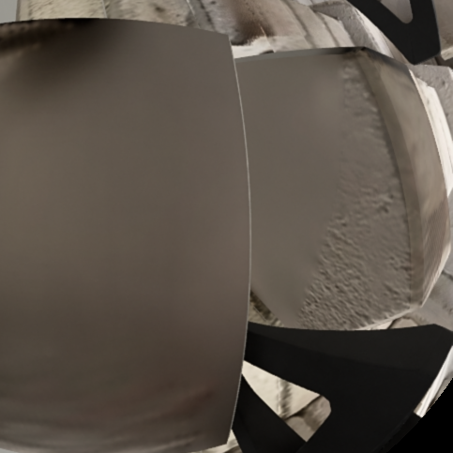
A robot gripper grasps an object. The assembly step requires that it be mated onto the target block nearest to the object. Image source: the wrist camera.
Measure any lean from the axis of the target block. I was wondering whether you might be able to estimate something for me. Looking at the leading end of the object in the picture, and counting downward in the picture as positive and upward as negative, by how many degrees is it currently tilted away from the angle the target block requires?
+13°

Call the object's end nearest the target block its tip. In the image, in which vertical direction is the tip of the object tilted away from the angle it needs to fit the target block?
Down

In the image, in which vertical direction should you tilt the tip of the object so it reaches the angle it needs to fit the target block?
Up

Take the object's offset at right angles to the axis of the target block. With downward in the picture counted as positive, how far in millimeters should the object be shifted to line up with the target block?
+2.6 mm

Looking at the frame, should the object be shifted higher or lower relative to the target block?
Lower

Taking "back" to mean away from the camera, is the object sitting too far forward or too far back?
too far back

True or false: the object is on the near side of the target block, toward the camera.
False

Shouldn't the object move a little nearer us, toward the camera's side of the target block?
Yes
